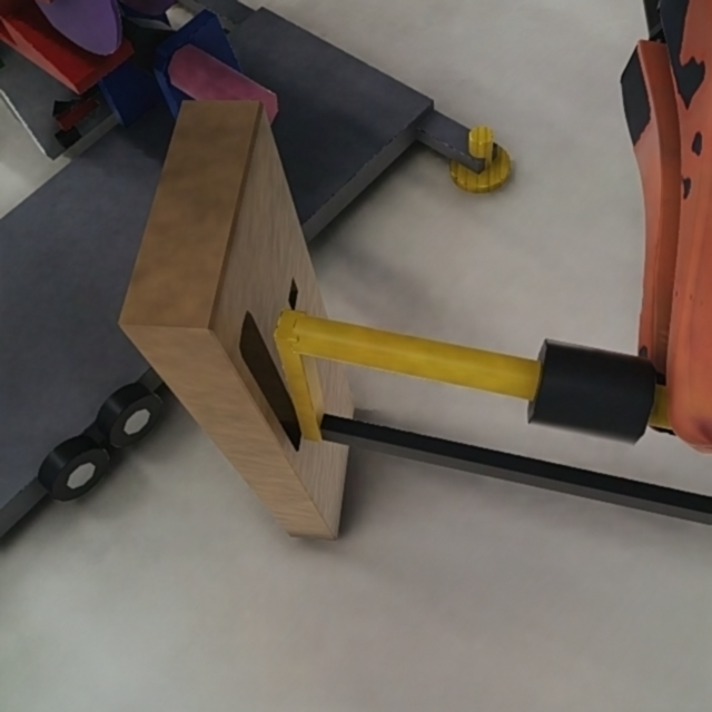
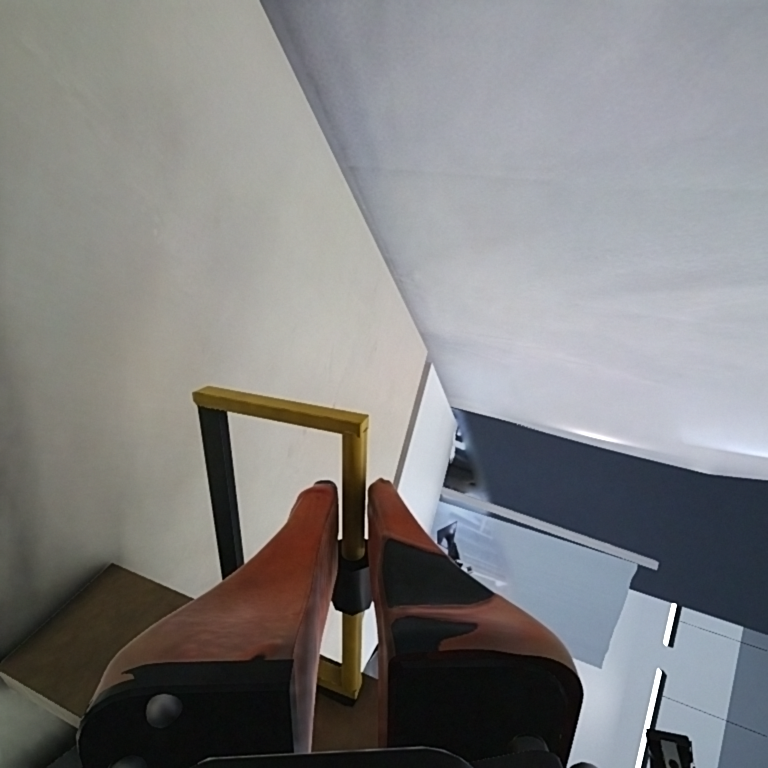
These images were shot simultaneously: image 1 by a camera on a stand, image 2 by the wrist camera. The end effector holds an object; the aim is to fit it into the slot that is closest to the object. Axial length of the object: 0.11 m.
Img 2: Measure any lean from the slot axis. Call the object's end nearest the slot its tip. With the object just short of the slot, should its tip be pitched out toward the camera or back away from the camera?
Back away from the camera
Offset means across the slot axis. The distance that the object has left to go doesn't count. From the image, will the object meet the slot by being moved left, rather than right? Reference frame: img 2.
Yes
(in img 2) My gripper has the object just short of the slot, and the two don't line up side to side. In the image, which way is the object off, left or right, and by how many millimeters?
Right, 0.6 mm
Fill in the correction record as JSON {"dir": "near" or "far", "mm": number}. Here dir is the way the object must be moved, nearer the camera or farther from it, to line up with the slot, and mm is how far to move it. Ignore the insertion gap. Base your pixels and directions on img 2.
{"dir": "far", "mm": 2.1}
